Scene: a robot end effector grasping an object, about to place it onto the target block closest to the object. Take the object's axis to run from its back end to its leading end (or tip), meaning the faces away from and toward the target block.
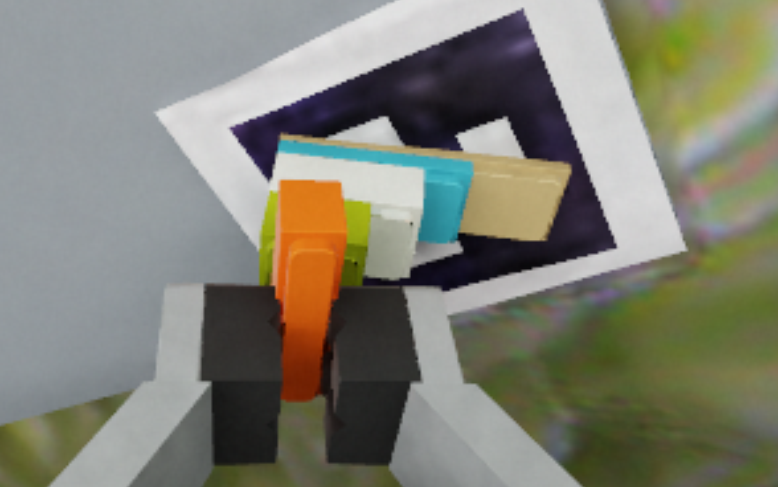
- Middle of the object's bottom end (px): [300, 269]
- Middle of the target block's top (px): [309, 285]
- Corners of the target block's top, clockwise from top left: [264, 246], [360, 258], [351, 321], [262, 310]
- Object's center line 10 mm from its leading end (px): [304, 324]
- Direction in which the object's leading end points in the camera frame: [-0.04, -0.68, 0.73]
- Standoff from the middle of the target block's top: 5.4 mm
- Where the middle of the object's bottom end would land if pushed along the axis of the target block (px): [305, 242]
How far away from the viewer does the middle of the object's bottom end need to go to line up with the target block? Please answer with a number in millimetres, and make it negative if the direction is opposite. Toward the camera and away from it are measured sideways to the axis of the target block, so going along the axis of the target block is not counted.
8.8
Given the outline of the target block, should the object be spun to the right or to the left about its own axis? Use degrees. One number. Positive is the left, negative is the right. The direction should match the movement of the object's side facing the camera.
1
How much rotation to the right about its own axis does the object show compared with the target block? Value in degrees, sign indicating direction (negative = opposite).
1
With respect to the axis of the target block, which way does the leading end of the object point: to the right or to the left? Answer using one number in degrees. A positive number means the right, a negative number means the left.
-9
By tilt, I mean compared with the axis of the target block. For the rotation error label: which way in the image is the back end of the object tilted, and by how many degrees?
Right, 9°
